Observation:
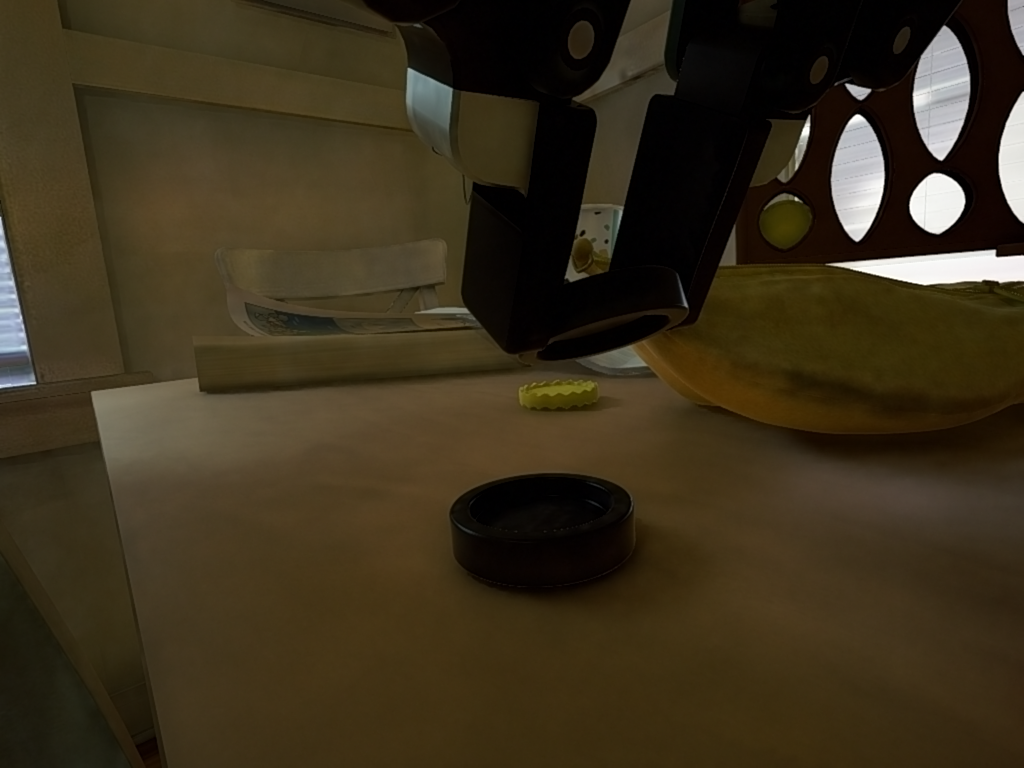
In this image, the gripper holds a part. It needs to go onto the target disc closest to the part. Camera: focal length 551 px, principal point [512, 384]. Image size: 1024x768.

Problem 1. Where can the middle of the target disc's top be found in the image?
[540, 500]
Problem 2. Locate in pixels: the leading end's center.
[602, 339]
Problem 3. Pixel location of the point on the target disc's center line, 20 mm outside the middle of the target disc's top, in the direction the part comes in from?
[532, 386]
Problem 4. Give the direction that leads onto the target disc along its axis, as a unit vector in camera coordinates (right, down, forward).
[0.08, 0.99, 0.15]
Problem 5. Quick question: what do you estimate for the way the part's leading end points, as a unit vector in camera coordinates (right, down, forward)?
[0.24, 0.96, -0.15]
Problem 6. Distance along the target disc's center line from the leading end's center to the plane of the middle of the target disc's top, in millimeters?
26 mm
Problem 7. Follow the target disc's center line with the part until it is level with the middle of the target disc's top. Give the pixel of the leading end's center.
[609, 477]
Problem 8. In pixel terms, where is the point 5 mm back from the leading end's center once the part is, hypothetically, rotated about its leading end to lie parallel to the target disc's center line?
[600, 312]
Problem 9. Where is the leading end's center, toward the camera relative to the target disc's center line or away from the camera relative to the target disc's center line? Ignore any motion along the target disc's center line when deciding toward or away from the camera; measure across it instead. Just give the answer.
Away
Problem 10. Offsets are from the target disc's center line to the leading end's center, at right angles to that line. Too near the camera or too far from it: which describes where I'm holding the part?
Too far from it.
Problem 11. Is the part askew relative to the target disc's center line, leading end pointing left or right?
Right
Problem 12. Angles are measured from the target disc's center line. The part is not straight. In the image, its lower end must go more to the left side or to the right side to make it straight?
left
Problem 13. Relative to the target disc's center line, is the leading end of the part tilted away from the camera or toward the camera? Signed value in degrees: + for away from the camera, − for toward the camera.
-16.6
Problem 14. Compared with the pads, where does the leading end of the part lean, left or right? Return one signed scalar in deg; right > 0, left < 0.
-2.1
